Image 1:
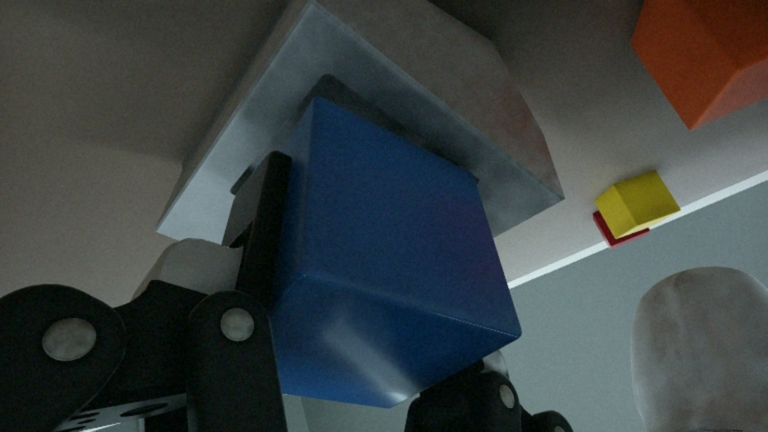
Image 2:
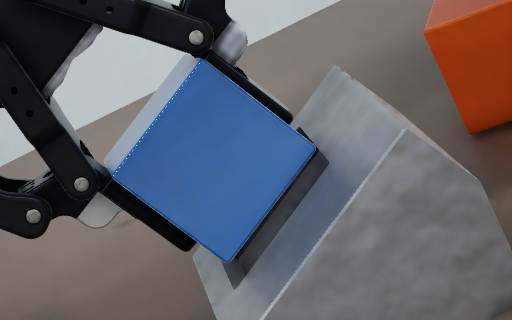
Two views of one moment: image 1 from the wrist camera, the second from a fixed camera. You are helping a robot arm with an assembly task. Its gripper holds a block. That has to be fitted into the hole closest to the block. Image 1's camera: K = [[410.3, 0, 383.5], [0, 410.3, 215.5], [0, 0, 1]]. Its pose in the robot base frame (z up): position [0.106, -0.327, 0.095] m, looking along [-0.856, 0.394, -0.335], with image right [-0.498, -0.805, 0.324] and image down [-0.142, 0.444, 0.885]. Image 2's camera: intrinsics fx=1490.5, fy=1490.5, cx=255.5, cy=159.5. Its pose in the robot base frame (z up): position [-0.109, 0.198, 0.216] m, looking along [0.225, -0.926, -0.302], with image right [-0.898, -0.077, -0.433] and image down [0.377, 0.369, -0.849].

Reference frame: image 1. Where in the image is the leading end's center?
(354, 195)
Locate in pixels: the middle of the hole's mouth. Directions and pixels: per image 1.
(351, 186)
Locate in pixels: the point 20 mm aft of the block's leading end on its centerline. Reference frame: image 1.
(355, 250)
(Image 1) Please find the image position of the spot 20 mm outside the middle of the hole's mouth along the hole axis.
(345, 242)
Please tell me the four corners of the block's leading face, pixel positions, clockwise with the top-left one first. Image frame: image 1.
(315, 91), (474, 172), (379, 262), (241, 217)
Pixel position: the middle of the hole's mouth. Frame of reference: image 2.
(268, 205)
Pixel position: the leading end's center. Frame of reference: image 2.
(261, 197)
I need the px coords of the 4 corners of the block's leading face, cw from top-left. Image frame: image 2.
(291, 134), (318, 148), (228, 265), (209, 242)
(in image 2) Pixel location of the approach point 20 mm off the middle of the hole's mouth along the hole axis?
(222, 173)
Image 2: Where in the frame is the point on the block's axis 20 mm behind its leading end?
(216, 162)
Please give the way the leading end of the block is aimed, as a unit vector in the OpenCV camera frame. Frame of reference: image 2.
[0.78, 0.60, 0.19]
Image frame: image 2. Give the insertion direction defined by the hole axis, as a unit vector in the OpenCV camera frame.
[0.79, 0.55, 0.28]
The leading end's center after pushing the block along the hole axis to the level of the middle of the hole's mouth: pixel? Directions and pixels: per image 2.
(269, 202)
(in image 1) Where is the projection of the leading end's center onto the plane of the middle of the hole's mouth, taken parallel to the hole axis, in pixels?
(355, 186)
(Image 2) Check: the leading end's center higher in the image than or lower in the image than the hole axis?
Higher
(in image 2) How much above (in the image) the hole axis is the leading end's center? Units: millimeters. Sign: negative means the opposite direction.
1
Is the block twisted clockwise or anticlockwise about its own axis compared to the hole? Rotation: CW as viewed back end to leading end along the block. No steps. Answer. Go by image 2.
Anticlockwise
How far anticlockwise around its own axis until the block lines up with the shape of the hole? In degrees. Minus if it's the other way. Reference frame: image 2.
-6.4
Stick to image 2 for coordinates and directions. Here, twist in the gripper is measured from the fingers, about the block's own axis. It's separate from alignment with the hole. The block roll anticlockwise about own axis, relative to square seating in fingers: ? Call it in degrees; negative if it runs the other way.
6.0
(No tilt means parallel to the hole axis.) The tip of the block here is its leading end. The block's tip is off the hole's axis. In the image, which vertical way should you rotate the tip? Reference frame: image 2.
Up
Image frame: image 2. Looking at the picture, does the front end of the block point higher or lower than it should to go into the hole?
lower
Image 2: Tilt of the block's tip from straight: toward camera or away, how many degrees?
Toward, 5.1°
